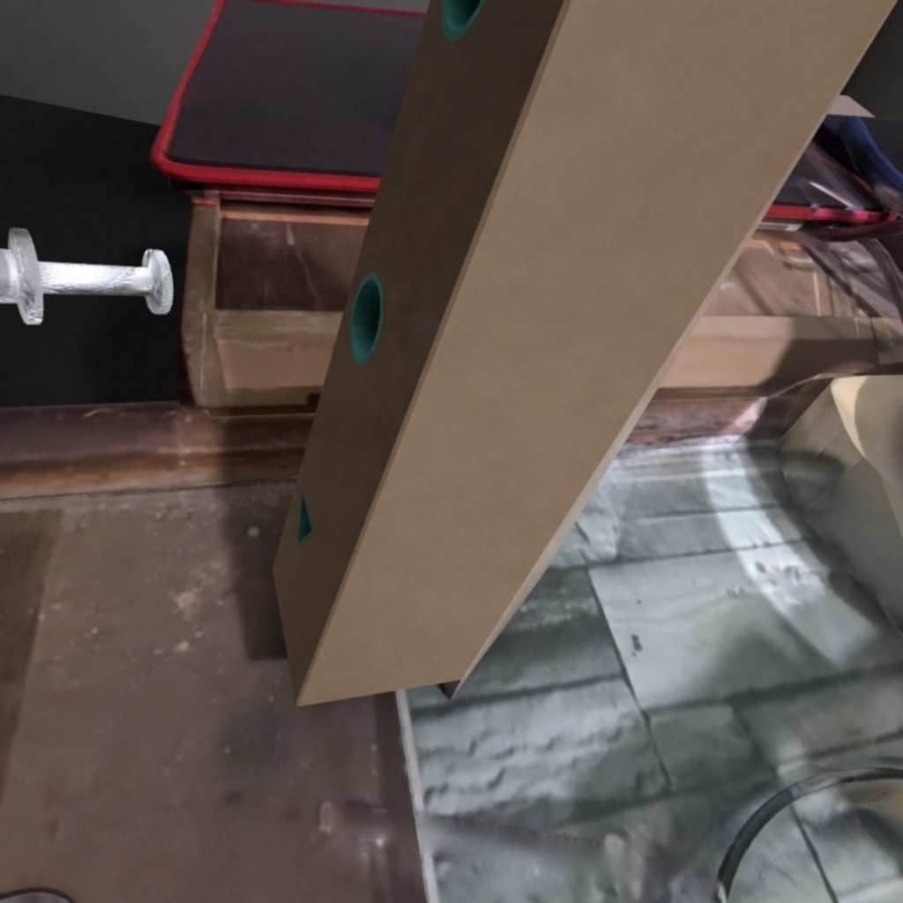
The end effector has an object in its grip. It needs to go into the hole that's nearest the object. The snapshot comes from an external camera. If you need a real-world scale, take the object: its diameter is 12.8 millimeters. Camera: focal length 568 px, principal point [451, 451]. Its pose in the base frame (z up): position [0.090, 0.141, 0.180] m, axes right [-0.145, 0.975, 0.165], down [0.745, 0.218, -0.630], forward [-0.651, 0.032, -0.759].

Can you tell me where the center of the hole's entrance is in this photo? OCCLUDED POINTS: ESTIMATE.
[365, 319]

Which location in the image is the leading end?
[161, 282]

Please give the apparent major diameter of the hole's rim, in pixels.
78 px

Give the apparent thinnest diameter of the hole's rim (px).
26 px

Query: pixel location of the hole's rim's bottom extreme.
[359, 358]

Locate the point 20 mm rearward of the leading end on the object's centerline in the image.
[7, 276]

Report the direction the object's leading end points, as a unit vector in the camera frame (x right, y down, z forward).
[0.72, -0.16, 0.67]

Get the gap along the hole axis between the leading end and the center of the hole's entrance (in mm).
34.8 mm

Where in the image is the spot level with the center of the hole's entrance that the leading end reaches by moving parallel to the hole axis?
[365, 319]

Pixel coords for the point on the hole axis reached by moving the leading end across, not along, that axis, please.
[161, 282]

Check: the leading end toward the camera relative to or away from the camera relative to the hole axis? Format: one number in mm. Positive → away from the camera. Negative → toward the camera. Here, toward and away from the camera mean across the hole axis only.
0.0

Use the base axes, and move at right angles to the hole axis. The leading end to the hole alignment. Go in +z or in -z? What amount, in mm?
+z, 0.1 mm

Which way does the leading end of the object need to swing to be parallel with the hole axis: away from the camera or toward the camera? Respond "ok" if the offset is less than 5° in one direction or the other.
Toward

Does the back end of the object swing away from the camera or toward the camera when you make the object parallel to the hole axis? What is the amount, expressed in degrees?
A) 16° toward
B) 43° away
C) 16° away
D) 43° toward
C

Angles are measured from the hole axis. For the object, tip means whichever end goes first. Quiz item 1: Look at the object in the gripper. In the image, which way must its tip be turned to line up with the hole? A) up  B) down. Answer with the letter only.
B

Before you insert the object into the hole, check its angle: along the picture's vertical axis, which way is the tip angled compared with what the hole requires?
Up

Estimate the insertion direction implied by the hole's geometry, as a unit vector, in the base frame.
[-0.40, 0.87, -0.27]

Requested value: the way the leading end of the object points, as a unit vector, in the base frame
[-0.66, 0.69, -0.29]
